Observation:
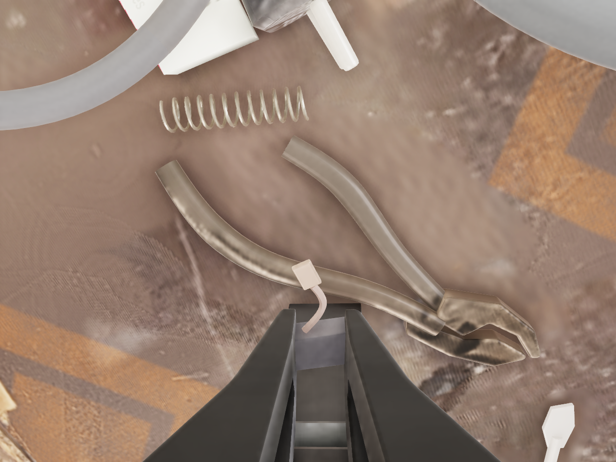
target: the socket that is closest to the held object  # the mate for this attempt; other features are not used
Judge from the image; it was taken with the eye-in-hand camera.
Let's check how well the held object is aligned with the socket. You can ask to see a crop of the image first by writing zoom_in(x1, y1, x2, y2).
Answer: zoom_in(160, 142, 480, 462)
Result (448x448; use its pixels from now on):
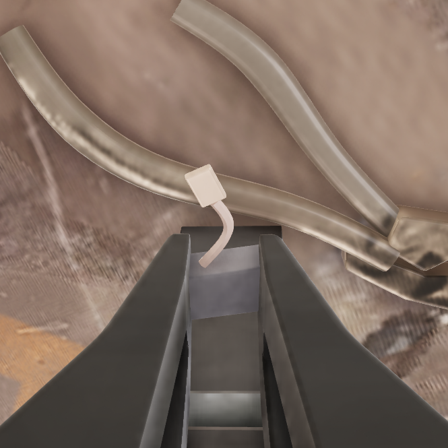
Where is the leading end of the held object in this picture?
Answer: [224, 304]
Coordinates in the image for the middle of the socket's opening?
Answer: [229, 409]
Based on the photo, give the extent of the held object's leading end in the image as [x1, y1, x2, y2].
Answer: [184, 287, 265, 322]
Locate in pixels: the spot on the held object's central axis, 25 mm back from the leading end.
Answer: [219, 186]
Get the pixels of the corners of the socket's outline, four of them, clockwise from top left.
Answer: [185, 393], [274, 393], [276, 427], [181, 426]
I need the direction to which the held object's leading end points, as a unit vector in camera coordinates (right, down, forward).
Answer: [0.04, 0.81, 0.58]
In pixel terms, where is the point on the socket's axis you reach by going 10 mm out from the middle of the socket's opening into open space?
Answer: [227, 360]
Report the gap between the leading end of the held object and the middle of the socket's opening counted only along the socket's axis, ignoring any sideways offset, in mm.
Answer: 21.0 mm
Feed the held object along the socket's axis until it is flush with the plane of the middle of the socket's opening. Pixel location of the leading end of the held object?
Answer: [227, 410]
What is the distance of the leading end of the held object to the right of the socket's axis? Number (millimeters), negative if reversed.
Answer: -0.3
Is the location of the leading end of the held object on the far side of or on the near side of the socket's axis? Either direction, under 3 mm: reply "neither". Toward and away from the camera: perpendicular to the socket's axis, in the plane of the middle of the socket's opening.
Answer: neither
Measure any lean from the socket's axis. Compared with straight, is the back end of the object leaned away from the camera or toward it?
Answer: Toward the camera
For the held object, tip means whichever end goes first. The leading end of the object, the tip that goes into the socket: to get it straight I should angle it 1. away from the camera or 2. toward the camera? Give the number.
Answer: 2
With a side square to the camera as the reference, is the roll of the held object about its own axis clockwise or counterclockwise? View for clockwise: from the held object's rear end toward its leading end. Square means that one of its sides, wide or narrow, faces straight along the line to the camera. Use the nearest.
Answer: counterclockwise
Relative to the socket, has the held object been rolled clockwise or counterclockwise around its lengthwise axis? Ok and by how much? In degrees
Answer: counterclockwise, 10.2°
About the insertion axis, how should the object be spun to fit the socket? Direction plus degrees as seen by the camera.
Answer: CW 10.2°
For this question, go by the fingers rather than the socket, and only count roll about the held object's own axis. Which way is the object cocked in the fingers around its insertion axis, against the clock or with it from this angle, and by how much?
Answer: Against the clock, 8.9°
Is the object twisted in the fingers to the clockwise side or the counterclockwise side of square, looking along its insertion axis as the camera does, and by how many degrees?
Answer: the counterclockwise side, 8.9 degrees
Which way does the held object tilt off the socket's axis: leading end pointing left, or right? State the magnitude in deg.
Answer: right, 0.4°
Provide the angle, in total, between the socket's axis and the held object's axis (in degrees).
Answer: 16.5°
